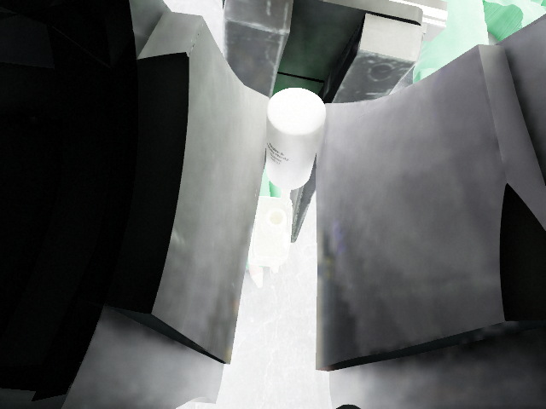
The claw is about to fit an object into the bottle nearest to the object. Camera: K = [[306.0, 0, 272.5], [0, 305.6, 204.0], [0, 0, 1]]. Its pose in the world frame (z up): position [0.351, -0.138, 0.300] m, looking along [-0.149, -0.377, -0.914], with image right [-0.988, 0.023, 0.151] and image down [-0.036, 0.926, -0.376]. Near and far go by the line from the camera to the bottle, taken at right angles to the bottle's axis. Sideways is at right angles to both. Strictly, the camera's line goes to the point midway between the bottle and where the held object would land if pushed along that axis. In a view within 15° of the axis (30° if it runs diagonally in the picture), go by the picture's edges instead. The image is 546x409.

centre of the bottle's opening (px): x=276, y=217
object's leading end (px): x=284, y=201
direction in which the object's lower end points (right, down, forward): [-0.02, 0.40, 0.92]
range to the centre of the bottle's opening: 15.1 cm
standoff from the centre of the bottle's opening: 21 mm
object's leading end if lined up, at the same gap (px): x=284, y=201
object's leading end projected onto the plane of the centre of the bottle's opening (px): x=276, y=218

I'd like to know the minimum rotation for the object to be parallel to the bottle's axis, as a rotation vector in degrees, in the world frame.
[-2, -8, 0]

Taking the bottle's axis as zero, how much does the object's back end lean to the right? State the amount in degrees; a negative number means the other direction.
-7

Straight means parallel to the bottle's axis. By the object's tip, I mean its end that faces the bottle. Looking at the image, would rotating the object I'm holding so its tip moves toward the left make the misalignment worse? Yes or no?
No

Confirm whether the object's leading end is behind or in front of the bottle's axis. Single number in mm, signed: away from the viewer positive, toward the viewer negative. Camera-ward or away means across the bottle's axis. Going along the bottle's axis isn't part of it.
0

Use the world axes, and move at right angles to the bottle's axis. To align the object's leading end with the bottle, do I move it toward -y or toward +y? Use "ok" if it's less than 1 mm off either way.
ok

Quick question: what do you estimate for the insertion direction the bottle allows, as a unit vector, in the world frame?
[0.00, 0.00, -1.00]
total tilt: 8 degrees
